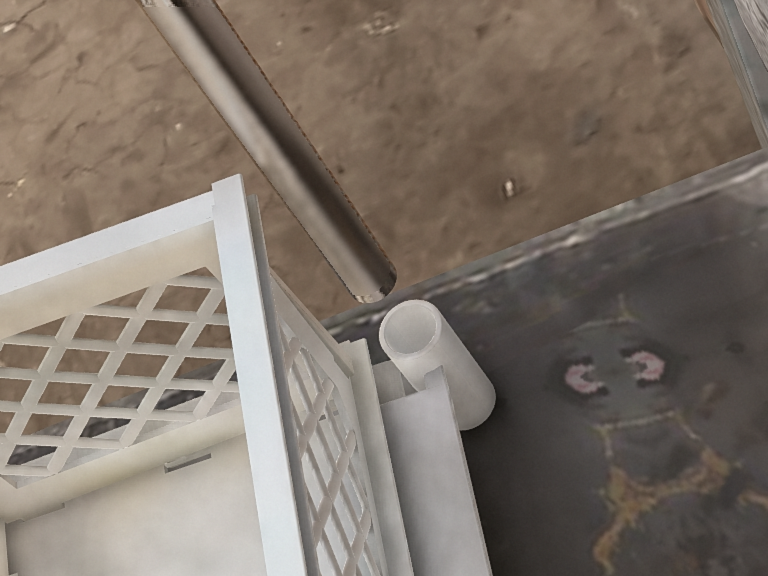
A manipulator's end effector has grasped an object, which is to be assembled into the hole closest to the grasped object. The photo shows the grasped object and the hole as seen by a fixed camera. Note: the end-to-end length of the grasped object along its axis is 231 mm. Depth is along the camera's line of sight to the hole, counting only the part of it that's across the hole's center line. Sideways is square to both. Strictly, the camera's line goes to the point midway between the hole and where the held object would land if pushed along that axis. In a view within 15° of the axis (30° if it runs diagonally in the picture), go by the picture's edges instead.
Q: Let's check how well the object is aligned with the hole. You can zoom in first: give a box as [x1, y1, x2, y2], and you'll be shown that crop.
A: [250, 140, 470, 360]
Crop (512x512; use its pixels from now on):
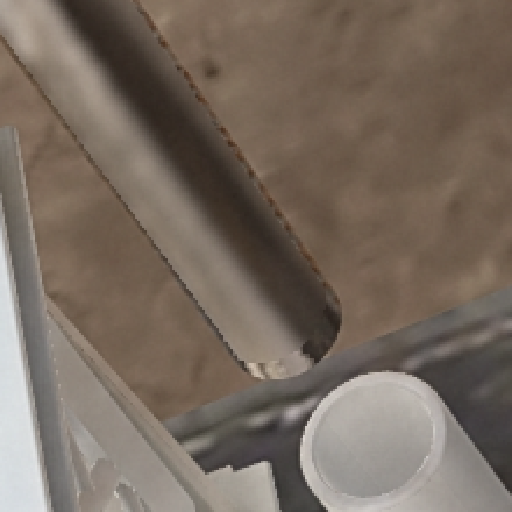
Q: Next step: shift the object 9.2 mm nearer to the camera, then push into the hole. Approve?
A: Yes. It's already straight, so go ahead.
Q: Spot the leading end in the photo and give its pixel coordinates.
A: (283, 324)
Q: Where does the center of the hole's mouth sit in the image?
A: (372, 439)
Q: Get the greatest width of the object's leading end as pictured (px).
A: 123 px
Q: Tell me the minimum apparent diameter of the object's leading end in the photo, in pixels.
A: 102 px
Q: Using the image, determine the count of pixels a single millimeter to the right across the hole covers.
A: 7.8
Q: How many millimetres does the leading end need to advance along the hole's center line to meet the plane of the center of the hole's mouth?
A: 19.3 mm
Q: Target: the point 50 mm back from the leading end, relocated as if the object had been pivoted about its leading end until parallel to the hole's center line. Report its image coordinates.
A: (134, 128)
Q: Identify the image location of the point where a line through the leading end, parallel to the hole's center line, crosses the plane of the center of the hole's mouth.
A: (336, 393)
